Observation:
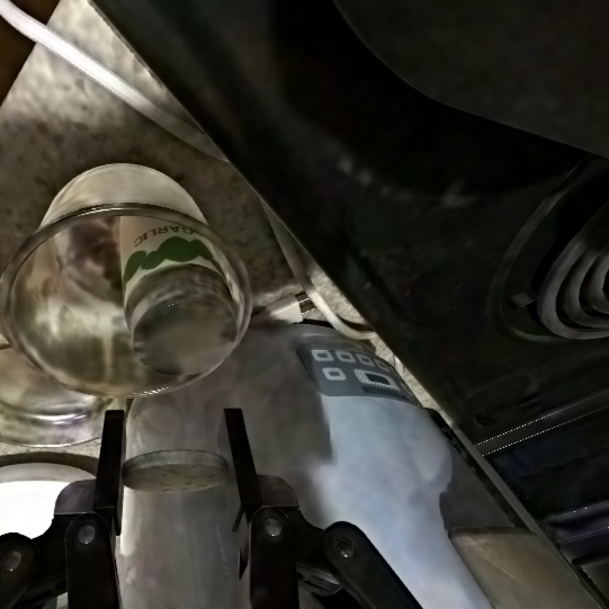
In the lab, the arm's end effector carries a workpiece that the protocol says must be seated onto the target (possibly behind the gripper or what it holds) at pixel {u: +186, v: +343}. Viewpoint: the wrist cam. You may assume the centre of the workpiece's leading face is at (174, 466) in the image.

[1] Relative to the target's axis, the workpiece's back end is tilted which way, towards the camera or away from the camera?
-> Away
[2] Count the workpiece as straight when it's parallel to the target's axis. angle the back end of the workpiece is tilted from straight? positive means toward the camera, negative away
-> -9°
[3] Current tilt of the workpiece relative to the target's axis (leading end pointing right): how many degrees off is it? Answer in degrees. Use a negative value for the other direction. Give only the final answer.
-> 5
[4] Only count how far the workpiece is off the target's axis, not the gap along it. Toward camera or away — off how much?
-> 27.0 mm away from the camera.
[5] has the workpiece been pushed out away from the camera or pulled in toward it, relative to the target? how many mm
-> pushed out away from the camera, 27.0 mm
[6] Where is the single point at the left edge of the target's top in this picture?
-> (132, 352)
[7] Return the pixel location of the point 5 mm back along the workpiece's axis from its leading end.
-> (175, 480)
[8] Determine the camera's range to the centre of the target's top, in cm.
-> 13.3 cm
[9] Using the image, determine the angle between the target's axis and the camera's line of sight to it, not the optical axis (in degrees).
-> 46 degrees
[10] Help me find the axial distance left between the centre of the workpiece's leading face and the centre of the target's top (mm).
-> 34.5 mm
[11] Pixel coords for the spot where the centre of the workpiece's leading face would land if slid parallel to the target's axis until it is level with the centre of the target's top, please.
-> (164, 390)
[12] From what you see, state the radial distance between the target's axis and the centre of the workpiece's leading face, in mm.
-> 29.4 mm
